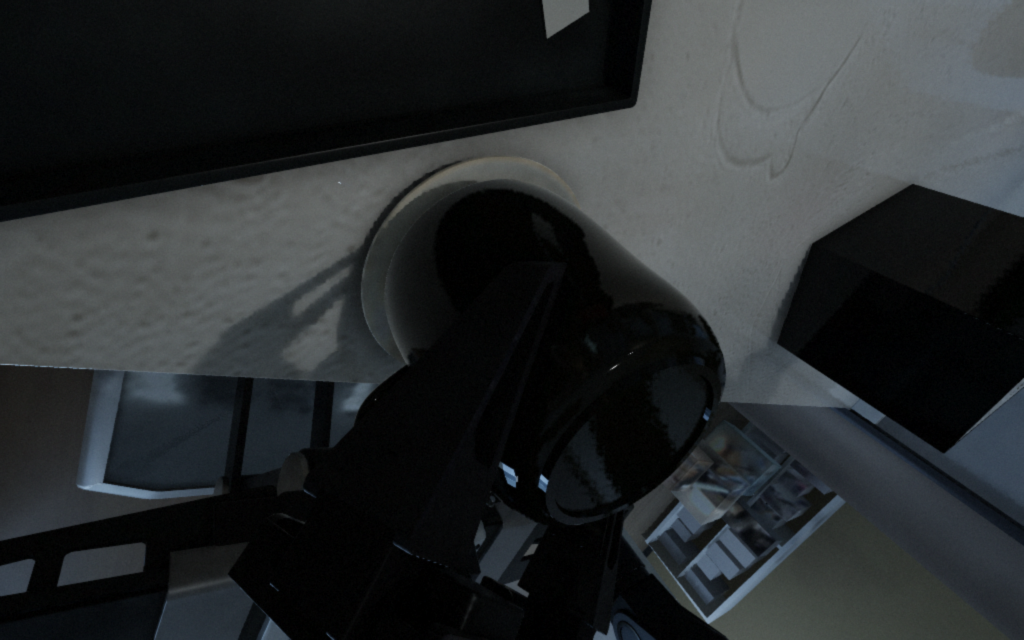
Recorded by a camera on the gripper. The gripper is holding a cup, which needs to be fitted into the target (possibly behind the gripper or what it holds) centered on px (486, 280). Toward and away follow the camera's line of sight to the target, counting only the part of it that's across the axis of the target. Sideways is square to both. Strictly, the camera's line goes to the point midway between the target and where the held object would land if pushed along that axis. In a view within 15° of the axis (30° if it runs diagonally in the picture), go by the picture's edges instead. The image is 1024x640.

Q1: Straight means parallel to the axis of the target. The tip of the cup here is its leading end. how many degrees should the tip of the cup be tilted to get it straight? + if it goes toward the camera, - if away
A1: +3°

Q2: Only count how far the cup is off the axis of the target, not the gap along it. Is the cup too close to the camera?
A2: Yes.
